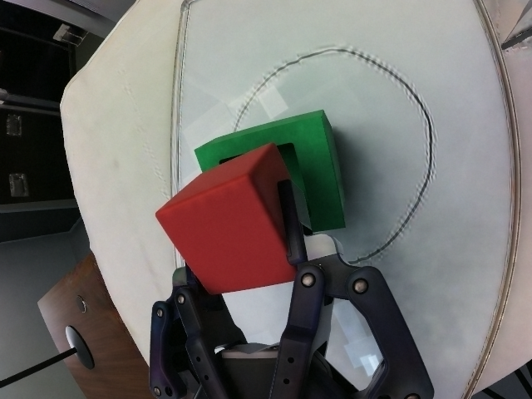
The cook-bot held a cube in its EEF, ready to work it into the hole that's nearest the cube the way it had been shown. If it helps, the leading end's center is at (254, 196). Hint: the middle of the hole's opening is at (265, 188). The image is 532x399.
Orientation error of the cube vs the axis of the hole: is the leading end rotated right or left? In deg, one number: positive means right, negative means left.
-1
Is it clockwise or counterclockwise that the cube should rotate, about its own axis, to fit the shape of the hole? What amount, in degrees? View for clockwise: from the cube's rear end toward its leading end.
9° clockwise
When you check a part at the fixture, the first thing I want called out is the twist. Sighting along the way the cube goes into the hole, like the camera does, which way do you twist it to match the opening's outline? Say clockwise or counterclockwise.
clockwise
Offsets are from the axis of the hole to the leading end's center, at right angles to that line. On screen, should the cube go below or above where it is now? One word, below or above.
below
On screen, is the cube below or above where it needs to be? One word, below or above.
above
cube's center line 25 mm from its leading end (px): (241, 218)
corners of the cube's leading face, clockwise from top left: (200, 173), (274, 140), (310, 220), (238, 240)
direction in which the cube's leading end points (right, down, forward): [0.21, -0.44, 0.87]
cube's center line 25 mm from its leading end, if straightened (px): (240, 217)
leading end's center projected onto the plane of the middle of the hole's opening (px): (263, 182)
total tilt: 1°
